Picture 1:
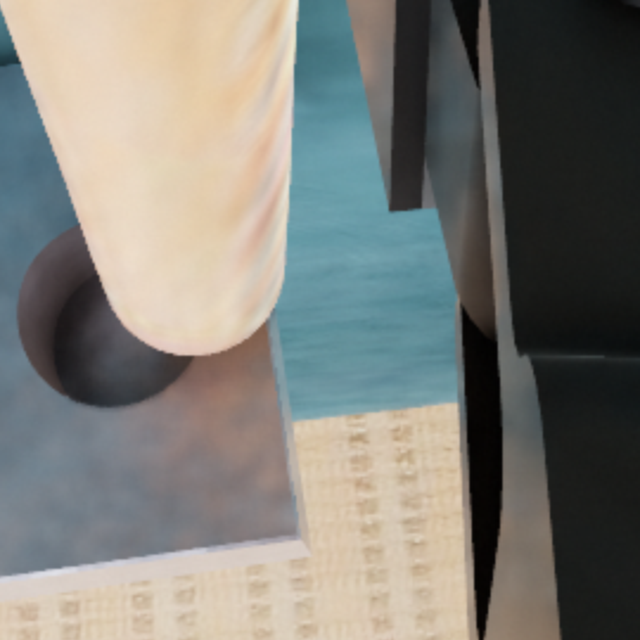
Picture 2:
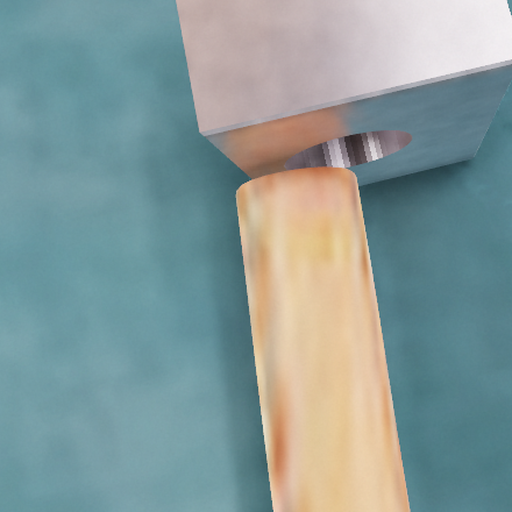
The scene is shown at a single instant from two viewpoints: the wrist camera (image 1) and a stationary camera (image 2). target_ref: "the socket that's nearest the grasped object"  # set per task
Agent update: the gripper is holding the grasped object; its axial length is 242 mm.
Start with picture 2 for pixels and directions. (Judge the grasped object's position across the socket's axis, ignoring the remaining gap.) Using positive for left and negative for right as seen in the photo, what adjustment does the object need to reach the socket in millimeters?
-12.4 mm
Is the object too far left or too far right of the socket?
left
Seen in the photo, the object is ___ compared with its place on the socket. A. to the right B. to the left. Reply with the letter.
B
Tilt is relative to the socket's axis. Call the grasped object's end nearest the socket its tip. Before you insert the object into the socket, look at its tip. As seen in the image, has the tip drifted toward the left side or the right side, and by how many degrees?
The right side, 4 degrees
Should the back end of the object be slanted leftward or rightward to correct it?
It should be slanted rightward.
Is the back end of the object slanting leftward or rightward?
It slants leftward.
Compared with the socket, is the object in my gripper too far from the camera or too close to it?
It's too far from the camera.
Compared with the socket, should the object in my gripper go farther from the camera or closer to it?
It should go closer to the camera.
